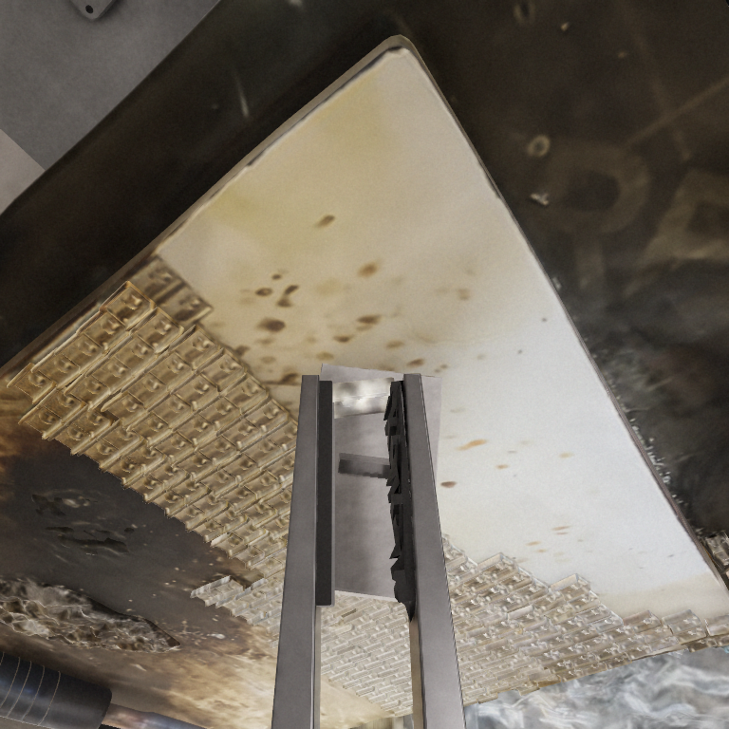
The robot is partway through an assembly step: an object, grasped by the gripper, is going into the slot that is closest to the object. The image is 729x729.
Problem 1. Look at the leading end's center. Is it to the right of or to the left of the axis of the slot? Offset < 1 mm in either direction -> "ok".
Left
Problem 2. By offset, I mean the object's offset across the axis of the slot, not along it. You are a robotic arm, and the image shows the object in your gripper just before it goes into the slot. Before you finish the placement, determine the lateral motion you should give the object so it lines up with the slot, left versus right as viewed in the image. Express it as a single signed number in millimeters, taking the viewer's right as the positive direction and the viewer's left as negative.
+2.6 mm
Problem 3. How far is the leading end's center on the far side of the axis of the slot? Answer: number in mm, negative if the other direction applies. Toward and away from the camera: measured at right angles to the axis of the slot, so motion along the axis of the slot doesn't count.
6.2
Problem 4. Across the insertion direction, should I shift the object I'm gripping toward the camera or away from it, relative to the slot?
I should shift it toward the camera.
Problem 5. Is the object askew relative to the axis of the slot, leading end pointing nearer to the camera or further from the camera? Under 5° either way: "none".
none
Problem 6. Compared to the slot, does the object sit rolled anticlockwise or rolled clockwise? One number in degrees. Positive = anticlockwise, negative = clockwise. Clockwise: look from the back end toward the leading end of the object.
14.4
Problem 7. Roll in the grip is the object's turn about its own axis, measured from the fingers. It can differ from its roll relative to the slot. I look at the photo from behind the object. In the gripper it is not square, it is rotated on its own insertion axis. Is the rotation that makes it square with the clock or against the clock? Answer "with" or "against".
with
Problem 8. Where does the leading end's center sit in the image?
(361, 407)
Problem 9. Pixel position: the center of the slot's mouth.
(366, 466)
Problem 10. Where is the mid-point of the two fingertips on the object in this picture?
(361, 393)
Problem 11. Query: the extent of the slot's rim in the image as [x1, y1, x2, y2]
[336, 452, 396, 479]
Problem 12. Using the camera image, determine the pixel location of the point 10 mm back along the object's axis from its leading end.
(361, 392)
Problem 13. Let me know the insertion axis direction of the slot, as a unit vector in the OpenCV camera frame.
[-0.02, 0.42, 0.91]
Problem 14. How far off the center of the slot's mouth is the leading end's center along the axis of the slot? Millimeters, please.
Can't tell exactly when looking along the axis: roughly 25 to 43 mm. A look from the side would help.
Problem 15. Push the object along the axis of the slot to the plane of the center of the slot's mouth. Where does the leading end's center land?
(359, 445)
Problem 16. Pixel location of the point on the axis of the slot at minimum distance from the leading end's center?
(369, 431)
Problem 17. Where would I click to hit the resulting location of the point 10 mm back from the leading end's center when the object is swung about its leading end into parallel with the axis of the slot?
(361, 392)
